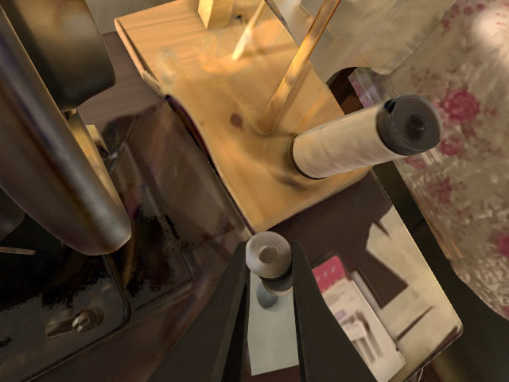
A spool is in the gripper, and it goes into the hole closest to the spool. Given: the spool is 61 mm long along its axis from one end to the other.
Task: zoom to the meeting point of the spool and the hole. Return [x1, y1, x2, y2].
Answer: [190, 162, 410, 382]
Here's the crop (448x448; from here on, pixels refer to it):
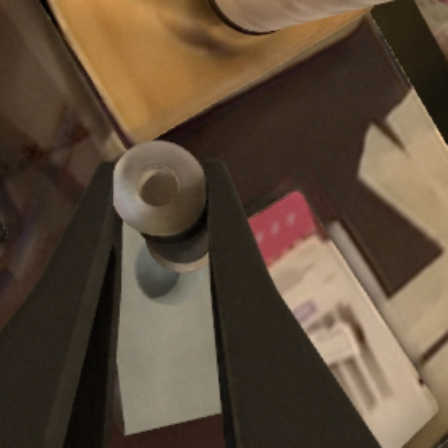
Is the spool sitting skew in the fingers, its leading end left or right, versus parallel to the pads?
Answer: right
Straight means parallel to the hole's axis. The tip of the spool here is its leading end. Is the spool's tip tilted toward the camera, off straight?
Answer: No.
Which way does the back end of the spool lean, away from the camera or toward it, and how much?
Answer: Toward the camera, 22.6 degrees.
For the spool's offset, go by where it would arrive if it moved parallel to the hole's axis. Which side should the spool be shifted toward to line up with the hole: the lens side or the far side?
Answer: the far side
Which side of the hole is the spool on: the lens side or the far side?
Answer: the lens side
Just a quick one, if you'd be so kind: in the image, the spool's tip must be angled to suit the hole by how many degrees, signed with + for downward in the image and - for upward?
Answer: -6.2°
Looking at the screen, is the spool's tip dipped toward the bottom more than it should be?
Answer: Yes
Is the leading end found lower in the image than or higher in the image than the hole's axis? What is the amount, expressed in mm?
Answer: 9.0 mm higher
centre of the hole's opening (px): (169,267)
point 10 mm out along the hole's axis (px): (179,268)
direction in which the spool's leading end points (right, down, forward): [0.16, 0.40, 0.90]
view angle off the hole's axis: 16.6°
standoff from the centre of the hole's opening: 35.3 mm
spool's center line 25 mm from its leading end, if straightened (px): (215,233)
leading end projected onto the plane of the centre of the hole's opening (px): (150,237)
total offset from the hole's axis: 11.3 mm
